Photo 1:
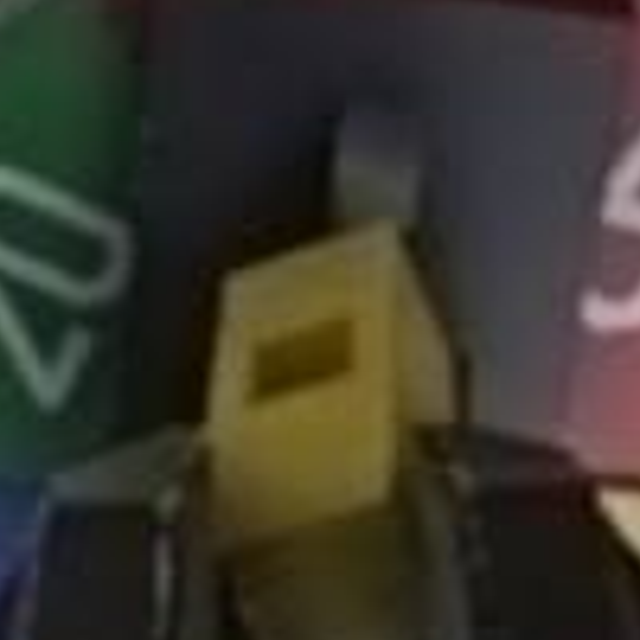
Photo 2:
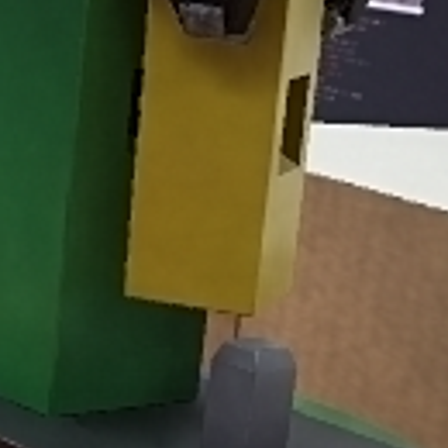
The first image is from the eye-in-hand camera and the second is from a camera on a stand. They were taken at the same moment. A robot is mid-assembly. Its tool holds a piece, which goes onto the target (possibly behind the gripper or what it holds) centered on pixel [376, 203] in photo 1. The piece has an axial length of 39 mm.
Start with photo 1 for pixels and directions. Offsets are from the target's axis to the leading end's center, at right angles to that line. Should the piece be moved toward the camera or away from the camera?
toward the camera
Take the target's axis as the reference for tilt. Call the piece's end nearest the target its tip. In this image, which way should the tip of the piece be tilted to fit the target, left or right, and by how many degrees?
Right, 2.0 degrees
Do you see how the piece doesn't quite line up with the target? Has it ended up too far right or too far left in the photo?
It's ended up too far left.
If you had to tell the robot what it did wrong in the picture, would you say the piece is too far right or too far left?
I'd say it's too far left.
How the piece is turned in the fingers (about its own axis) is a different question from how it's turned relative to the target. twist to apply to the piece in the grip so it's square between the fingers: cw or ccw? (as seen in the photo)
cw
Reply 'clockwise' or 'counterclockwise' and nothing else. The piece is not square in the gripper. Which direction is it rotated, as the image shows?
counterclockwise
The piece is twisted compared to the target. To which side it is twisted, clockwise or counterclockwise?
Counterclockwise
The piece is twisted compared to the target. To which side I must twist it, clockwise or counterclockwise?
Clockwise
